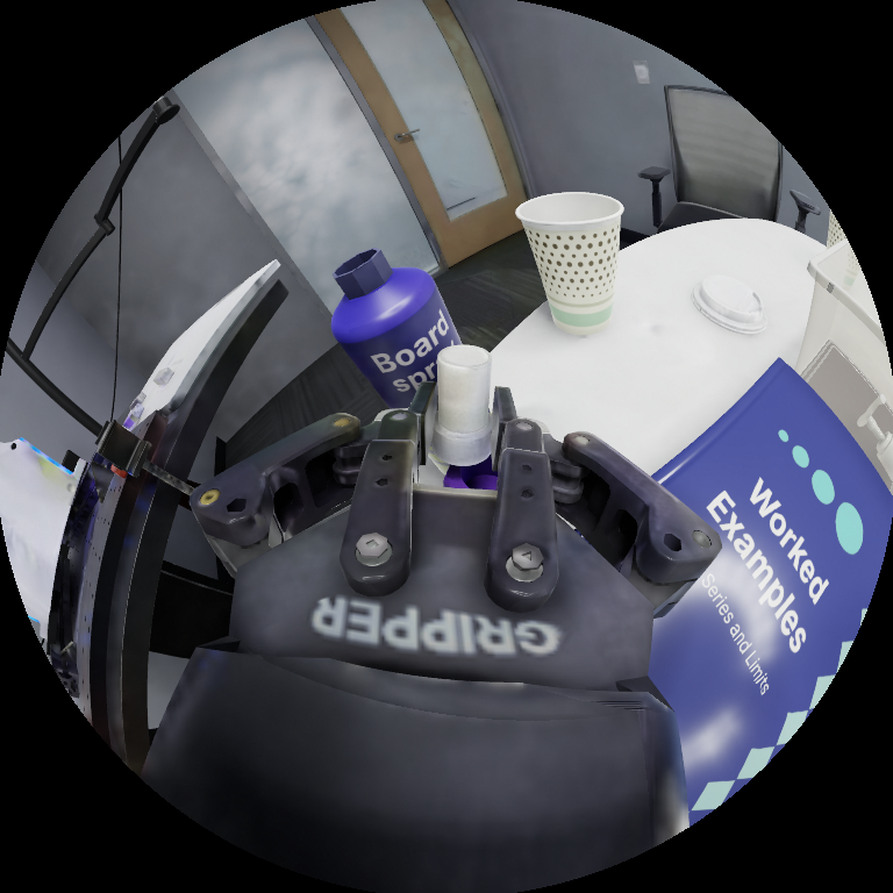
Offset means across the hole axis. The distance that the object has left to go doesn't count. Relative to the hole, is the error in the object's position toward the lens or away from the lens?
Away from the lens
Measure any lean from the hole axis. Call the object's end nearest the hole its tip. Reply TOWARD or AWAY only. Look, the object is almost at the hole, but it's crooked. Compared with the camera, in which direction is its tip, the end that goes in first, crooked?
TOWARD
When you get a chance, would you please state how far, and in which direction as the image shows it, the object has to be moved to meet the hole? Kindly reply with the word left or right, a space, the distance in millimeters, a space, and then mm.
right 15.1 mm
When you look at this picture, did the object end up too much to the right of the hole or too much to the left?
left
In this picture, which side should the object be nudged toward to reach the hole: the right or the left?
It should be nudged toward the right.
